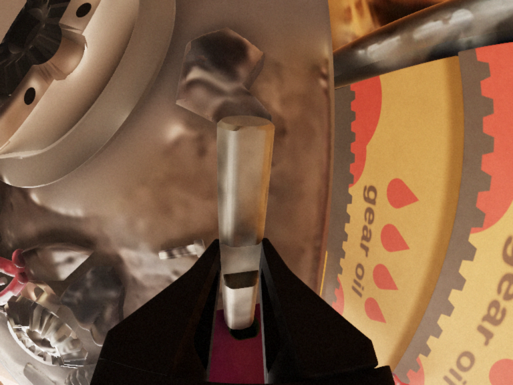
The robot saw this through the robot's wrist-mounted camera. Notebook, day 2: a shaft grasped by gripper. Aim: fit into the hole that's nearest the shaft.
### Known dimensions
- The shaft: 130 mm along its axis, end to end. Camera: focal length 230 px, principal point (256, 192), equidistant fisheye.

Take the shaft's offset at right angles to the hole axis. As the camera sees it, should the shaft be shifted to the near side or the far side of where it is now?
the near side
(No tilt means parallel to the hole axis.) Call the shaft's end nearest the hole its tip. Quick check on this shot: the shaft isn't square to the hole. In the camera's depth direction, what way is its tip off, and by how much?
Toward the camera, 11°
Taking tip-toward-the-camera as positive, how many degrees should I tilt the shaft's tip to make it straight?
-11 degrees
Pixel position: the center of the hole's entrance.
(244, 326)
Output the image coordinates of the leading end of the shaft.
(239, 319)
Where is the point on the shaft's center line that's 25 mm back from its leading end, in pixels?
(239, 300)
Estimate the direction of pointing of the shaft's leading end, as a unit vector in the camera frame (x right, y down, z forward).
[-0.07, 0.86, 0.51]
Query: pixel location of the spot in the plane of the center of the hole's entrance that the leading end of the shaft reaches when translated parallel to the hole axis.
(238, 320)
